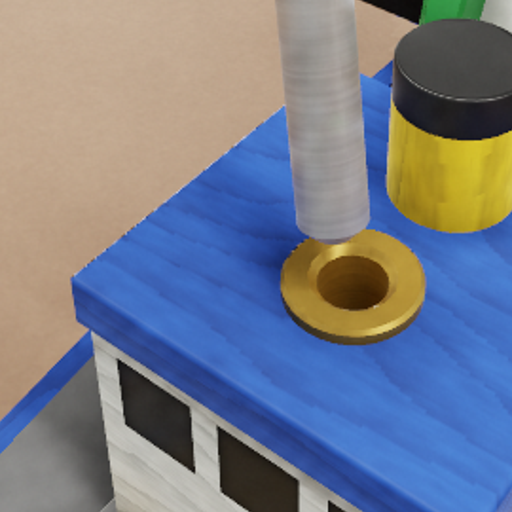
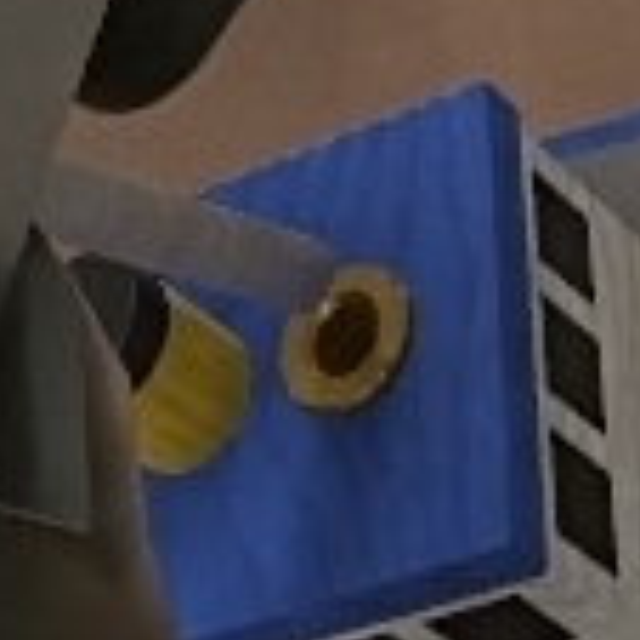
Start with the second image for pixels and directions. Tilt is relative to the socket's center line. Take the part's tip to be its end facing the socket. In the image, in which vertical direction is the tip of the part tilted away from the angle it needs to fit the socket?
Up
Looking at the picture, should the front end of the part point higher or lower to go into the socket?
lower
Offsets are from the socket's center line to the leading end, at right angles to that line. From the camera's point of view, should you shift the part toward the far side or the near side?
The far side
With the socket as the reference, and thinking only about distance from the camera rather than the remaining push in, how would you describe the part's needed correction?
Further from the camera
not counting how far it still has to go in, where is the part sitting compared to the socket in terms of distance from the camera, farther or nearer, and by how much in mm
nearer, 2.8 mm
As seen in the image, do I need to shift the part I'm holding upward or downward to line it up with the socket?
downward
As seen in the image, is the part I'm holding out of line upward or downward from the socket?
upward
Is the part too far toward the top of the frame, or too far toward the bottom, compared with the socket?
Too far toward the top
